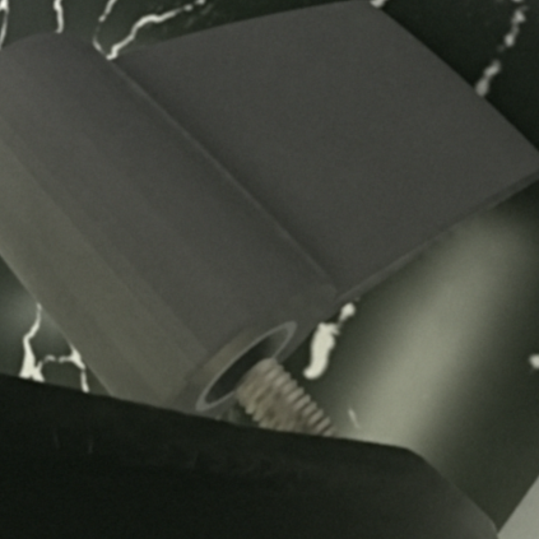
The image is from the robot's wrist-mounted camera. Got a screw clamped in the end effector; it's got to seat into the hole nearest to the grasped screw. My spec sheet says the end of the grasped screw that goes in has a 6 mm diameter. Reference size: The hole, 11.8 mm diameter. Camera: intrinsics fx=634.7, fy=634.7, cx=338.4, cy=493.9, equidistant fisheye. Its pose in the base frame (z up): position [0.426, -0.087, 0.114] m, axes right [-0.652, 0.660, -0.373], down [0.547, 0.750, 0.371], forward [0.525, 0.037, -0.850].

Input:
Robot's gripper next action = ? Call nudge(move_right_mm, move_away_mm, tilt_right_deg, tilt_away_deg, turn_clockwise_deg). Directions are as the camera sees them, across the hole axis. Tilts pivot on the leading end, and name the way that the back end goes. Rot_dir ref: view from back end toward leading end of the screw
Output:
nudge(0.2, 1.5, -1, -1, 0)
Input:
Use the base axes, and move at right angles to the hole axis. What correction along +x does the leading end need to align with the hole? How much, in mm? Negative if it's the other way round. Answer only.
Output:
1
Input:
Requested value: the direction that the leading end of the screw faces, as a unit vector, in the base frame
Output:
[0.01, -1.00, 0.02]
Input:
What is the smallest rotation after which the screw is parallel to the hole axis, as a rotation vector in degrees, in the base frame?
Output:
[1, 0, 0]
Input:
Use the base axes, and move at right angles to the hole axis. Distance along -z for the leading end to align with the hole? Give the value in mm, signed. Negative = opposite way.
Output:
1
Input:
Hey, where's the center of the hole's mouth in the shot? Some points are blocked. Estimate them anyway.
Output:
(246, 367)
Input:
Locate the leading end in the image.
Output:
(251, 374)
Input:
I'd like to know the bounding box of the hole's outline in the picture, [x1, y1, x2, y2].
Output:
[204, 328, 288, 403]
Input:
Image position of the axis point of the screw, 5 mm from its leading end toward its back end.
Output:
(283, 410)
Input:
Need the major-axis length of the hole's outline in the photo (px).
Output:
110
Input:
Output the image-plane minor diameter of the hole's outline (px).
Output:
23
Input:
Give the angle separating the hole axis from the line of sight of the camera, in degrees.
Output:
78
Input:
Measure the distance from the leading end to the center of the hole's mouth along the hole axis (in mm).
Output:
1
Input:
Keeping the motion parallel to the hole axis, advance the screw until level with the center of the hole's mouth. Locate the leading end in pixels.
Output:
(243, 365)
